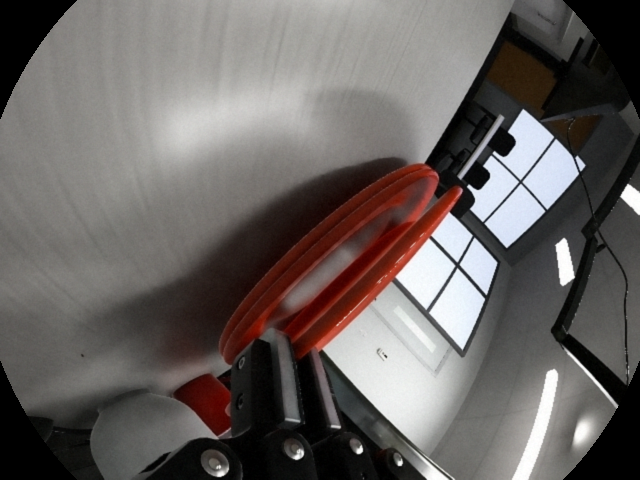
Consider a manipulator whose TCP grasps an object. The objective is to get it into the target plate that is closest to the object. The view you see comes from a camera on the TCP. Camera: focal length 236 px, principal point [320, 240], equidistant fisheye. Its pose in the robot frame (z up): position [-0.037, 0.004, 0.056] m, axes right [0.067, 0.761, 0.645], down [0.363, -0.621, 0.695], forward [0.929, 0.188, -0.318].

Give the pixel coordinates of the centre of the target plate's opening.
[344, 282]
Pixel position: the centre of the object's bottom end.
[340, 297]
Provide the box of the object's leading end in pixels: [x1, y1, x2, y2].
[262, 221, 406, 361]
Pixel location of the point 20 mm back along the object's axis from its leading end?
[356, 313]
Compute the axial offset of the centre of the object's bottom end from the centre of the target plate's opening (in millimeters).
10.1 mm
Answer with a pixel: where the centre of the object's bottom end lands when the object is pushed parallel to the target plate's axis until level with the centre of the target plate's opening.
[332, 288]
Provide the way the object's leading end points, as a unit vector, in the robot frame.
[0.04, -0.04, -1.00]
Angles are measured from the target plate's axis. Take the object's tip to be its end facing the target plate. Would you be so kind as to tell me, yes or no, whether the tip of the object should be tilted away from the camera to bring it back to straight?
No
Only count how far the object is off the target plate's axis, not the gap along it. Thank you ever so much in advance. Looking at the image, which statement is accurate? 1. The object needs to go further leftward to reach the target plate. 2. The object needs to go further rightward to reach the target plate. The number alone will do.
2
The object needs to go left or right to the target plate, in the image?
Right
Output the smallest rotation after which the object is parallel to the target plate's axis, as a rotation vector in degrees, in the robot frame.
[2, 2, 0]
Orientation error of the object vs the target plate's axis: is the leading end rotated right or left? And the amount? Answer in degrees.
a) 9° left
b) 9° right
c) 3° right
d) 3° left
d
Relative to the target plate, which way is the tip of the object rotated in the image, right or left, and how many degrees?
Left, 3 degrees
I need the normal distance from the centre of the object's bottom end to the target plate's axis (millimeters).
23.9 mm
